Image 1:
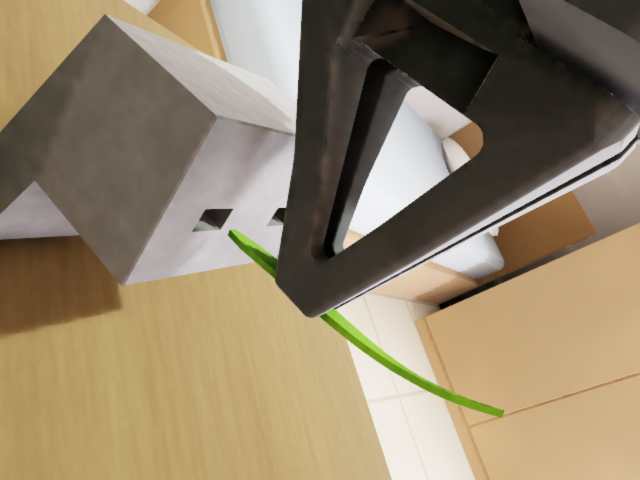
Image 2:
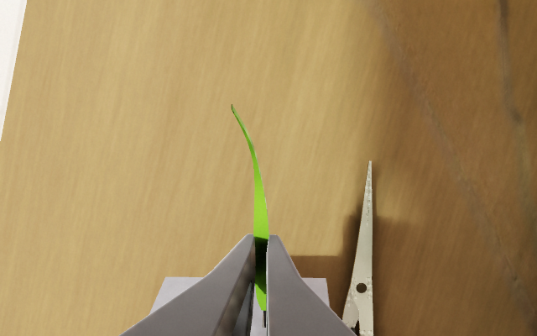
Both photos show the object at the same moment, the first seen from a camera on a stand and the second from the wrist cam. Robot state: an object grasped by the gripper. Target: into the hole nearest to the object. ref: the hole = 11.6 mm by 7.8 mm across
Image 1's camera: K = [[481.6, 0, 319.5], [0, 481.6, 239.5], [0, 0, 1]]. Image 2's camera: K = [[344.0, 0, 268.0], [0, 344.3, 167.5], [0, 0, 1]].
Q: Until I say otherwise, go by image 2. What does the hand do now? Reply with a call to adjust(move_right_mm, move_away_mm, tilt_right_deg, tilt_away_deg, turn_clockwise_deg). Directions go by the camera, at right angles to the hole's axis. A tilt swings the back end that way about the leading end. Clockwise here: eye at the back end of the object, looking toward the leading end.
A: adjust(5.0, -2.0, 0, 7, 2)
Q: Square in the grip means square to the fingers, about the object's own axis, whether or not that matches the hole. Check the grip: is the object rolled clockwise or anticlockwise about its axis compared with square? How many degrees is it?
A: 2° anticlockwise
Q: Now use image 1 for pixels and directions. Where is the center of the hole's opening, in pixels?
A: (213, 220)
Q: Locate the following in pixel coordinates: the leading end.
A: (230, 231)
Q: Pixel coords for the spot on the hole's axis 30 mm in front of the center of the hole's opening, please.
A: (286, 294)
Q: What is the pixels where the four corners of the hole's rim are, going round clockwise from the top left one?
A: (205, 209), (233, 208), (220, 229), (191, 231)
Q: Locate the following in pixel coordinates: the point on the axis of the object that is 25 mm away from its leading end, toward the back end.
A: (294, 283)
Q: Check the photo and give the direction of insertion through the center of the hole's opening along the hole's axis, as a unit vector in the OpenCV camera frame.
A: [-0.69, -0.65, 0.32]
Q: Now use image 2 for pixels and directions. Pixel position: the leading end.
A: (264, 308)
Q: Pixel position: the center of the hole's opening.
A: (278, 318)
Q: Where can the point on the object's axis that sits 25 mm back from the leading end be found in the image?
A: (261, 262)
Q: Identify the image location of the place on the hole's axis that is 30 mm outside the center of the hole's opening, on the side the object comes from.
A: (275, 255)
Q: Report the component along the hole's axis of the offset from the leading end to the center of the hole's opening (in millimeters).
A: 3.7
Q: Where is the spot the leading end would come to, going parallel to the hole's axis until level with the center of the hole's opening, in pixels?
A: (264, 315)
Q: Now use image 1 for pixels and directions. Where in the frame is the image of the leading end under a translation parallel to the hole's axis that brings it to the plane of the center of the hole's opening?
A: (222, 223)
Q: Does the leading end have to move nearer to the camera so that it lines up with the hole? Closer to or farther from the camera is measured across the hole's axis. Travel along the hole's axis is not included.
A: yes
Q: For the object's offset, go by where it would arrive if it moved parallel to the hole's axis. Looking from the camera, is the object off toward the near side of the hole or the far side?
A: Far side
